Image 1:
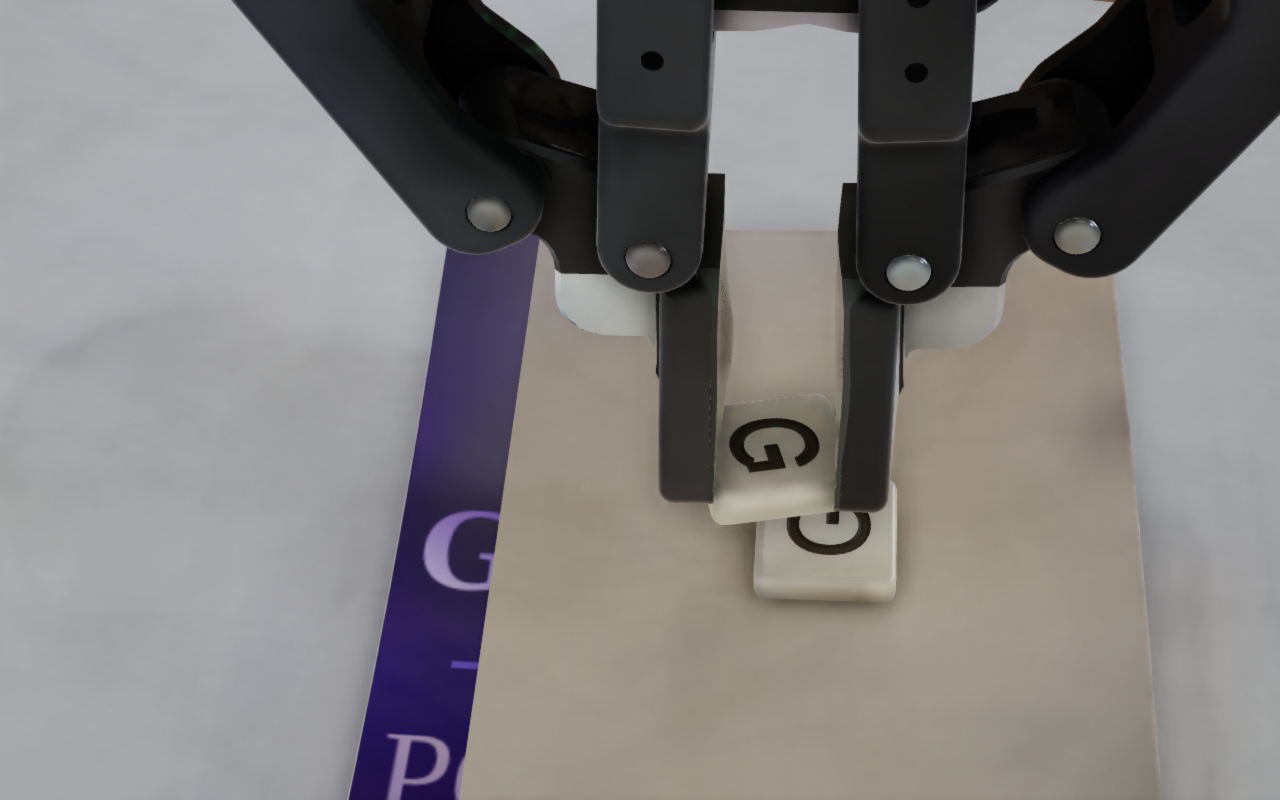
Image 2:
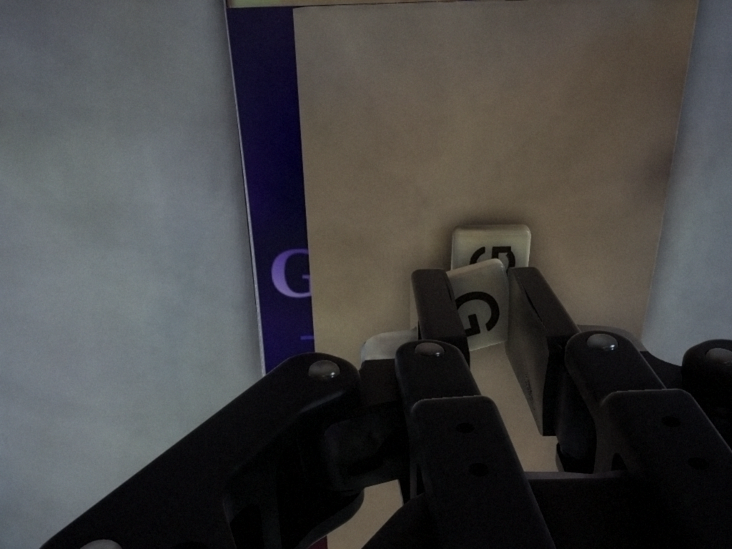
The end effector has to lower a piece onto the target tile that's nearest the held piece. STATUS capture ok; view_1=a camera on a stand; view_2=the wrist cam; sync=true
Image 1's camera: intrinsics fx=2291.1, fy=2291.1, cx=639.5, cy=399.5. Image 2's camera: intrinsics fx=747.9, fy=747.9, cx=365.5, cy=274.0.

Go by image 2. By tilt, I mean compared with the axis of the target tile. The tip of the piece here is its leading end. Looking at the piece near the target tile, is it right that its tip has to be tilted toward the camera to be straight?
Yes
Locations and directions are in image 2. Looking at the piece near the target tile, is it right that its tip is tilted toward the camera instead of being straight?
No
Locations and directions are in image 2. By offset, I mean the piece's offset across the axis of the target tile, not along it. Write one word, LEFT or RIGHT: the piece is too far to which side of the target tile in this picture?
LEFT
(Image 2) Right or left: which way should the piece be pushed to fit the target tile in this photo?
It should be pushed to the right.
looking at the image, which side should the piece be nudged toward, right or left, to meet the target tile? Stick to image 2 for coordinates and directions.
right
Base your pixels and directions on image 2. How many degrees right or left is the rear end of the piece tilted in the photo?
4° right.
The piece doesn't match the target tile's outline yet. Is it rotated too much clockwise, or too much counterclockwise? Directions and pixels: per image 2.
It's rotated too much counterclockwise.
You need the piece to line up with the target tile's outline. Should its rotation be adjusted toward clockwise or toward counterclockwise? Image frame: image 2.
It should be adjusted toward clockwise.
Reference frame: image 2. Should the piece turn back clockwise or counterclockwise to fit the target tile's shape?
clockwise
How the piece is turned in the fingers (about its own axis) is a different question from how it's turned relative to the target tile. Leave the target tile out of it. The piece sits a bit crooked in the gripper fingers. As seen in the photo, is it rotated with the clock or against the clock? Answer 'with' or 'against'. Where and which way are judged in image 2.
against
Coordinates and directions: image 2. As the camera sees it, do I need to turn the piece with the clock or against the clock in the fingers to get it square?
with
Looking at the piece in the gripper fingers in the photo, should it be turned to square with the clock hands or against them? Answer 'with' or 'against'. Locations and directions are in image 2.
with
